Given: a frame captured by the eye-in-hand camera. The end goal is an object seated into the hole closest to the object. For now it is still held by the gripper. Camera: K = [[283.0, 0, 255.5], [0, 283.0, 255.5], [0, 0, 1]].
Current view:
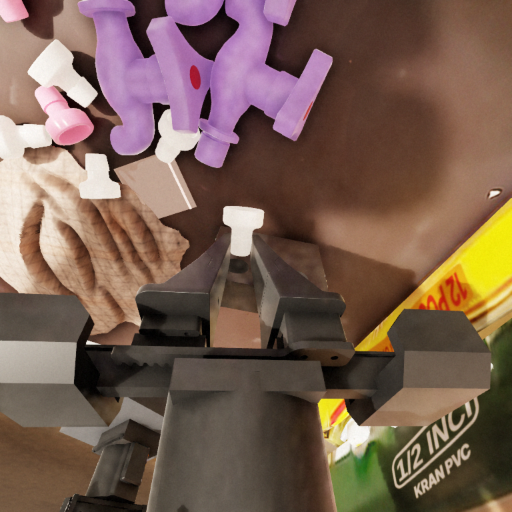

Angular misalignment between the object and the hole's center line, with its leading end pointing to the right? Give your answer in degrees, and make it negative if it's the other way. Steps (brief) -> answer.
Leading end at (240, 253)
20 mm back along its center line: (242, 222)
If it were straight, that would be at (245, 225)
The difference has a component of 2.9 px to the left
At about 1.66 px/mm, that's 2.9 / 1.66 = 1.7 mm
Its rear end leans asin(1.7 / 20) = 5° that way, so its leading end points to the right
So: 5
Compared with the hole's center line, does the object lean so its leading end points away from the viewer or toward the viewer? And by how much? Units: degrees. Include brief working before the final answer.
If it were straight, the object would be seen about 58° from end-on
It's seen about 74° from end-on
Its rear end leans 74 - 58 = 16° away from the viewer, so its leading end points toward the viewer
So: Toward, 16°
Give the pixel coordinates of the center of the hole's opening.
(236, 265)
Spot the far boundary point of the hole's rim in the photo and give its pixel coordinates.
(237, 258)
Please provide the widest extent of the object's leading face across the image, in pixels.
20 px
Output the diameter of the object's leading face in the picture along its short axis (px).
5 px
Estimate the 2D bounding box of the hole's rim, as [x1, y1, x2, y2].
[223, 258, 249, 273]
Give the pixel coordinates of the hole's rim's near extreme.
(235, 273)
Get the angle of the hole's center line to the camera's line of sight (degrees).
55°
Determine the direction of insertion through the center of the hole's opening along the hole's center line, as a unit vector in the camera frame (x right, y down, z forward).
[-0.18, 0.83, 0.53]
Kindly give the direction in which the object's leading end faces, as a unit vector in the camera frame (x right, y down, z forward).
[-0.10, 0.96, 0.27]
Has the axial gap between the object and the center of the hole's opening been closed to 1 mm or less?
No
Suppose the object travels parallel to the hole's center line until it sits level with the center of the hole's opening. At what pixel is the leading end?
(237, 265)
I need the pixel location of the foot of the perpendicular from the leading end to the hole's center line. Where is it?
(238, 253)
